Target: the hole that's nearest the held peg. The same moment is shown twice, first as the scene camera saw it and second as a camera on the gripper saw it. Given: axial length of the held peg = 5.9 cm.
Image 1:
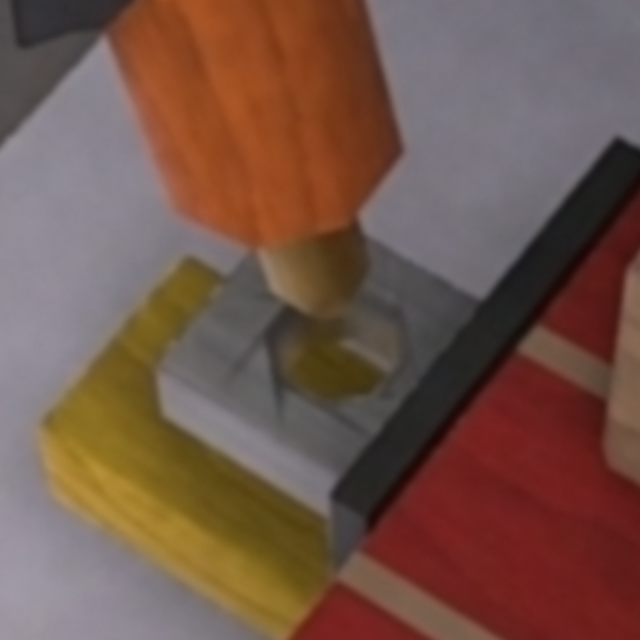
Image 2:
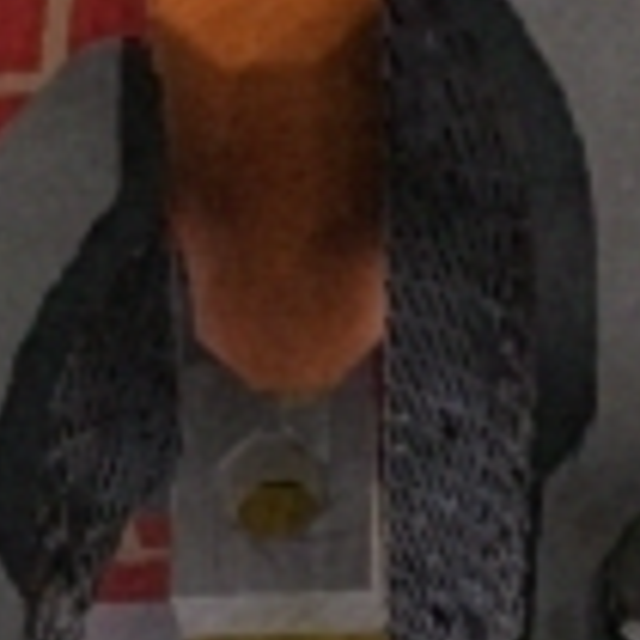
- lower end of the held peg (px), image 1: [329, 297]
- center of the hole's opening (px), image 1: [337, 343]
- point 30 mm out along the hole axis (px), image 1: [327, 71]
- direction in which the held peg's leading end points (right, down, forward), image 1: [0.30, 0.49, 0.82]
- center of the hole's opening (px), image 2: [272, 487]
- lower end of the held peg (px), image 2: [297, 387]
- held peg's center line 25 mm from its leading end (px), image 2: [286, 242]
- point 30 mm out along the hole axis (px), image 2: [228, 279]
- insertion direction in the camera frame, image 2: [0.11, 0.71, 0.70]
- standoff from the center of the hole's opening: 11.8 mm
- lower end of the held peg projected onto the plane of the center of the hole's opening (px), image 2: [311, 463]
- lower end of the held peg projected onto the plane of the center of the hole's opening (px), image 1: [333, 392]

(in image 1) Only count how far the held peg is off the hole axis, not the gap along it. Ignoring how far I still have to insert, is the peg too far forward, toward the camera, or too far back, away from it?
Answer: It's too far forward.

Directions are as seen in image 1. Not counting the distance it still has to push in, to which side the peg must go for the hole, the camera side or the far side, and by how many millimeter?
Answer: To the far side, 3.6 mm.

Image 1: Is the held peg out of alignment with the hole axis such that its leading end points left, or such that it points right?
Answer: right

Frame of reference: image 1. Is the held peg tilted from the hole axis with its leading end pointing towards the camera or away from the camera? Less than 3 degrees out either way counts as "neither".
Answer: neither

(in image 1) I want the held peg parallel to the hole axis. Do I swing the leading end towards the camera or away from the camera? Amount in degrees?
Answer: 2 degrees away
